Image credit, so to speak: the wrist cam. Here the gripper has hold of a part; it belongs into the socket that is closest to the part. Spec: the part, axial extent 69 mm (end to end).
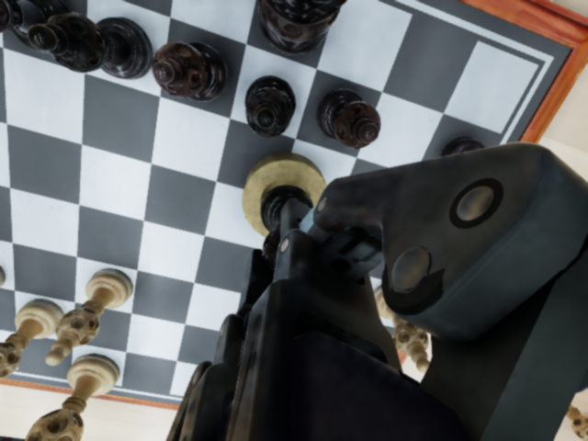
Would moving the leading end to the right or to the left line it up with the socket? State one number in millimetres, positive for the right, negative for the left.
-0.4

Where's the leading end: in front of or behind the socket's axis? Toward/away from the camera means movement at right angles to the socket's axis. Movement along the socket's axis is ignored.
In front

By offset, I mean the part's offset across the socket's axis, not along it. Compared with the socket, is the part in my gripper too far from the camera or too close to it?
It's too close to the camera.
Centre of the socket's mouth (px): (286, 203)
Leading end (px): (287, 209)
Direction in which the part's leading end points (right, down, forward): [-0.03, -0.42, 0.91]
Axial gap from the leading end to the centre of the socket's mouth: 15.1 mm
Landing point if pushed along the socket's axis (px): (286, 199)
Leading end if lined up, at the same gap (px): (287, 213)
